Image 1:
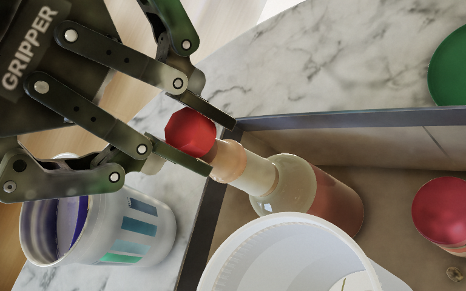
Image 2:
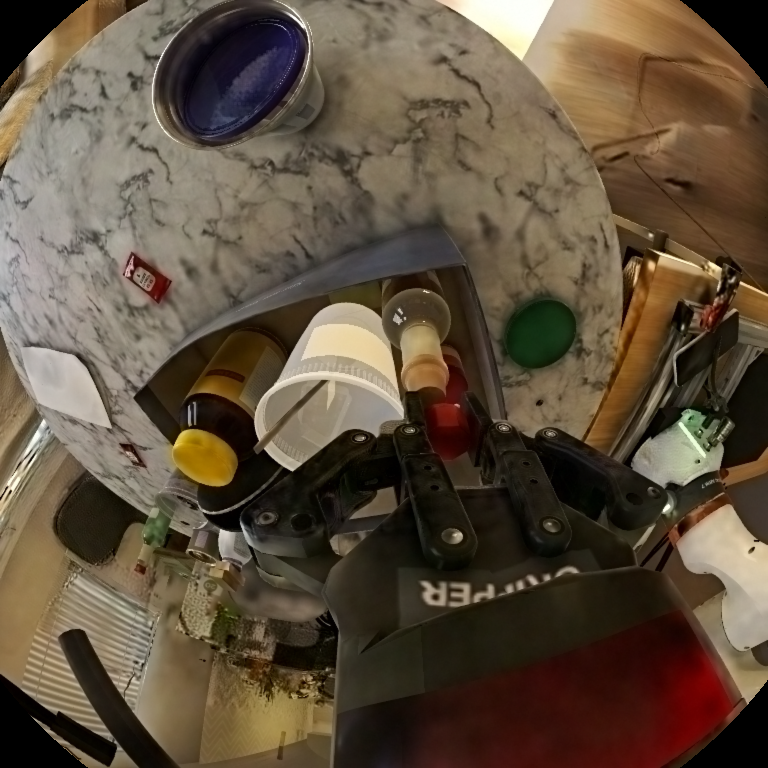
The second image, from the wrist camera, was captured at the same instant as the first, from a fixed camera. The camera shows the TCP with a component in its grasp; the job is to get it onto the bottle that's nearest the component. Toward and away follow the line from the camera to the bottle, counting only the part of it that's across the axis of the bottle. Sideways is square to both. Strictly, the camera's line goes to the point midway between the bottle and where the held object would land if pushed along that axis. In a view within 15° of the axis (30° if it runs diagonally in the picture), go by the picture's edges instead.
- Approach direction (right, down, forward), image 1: [0.57, 0.31, 0.76]
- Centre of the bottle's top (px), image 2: (428, 400)
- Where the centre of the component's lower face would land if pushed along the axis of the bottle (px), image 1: (212, 144)
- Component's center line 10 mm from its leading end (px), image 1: (187, 131)
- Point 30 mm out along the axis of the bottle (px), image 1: (169, 133)

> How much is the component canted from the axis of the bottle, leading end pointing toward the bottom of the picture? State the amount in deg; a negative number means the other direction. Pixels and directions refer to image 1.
1
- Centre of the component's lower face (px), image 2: (441, 422)
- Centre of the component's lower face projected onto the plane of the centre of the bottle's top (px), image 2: (438, 404)
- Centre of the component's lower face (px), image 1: (199, 137)

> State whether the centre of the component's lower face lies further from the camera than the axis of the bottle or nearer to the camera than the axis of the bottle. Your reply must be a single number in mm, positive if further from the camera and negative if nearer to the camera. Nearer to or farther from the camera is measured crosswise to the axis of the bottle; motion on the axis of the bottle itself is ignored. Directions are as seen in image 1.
-3.2

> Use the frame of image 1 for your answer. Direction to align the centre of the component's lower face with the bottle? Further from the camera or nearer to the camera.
Further
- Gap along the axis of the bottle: 12.5 mm
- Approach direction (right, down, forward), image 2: [0.01, -0.61, 0.79]
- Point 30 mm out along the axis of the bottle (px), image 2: (434, 444)

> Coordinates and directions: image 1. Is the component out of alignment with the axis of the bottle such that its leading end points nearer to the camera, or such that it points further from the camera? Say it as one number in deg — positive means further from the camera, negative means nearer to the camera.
-1
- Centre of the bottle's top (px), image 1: (205, 150)

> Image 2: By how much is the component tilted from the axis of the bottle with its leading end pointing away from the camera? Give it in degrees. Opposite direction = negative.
1
